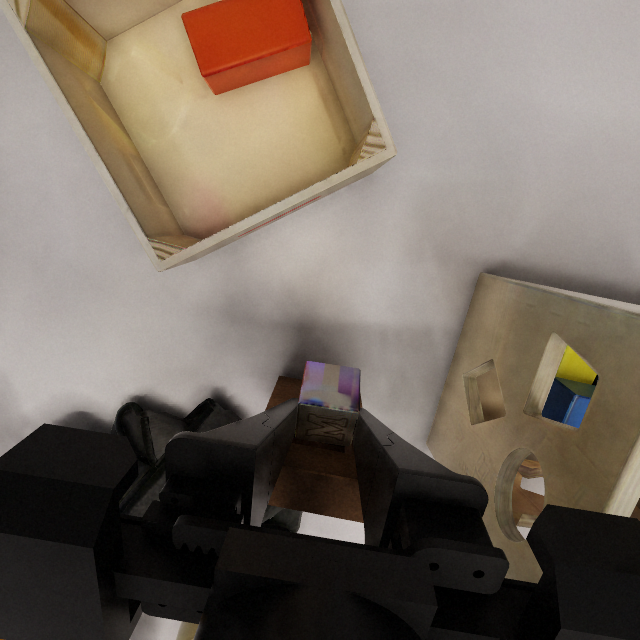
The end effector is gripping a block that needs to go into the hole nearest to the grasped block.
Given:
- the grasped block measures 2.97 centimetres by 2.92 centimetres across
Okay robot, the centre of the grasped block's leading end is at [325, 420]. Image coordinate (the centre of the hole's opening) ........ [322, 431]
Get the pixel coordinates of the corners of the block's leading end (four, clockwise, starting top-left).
[302, 395], [352, 402], [350, 447], [294, 439]
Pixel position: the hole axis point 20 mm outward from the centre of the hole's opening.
[329, 399]
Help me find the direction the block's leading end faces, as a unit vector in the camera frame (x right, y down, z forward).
[-0.10, 0.77, 0.63]
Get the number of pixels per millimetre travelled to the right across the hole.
1.8
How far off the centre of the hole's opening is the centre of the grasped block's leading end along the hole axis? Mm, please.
7.2 mm
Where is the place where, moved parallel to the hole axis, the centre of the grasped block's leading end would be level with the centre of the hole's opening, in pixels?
[322, 431]
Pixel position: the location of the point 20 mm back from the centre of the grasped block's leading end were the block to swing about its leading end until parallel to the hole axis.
[331, 387]
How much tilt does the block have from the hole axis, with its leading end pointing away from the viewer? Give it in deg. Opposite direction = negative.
25
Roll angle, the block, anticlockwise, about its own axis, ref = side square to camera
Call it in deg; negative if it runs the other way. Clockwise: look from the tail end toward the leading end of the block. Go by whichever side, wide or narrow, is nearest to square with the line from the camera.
4
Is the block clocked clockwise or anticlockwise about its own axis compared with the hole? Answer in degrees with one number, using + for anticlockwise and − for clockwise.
0
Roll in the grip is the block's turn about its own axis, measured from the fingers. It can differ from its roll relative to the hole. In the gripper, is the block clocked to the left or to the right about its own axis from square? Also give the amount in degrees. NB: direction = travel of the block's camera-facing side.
1° right
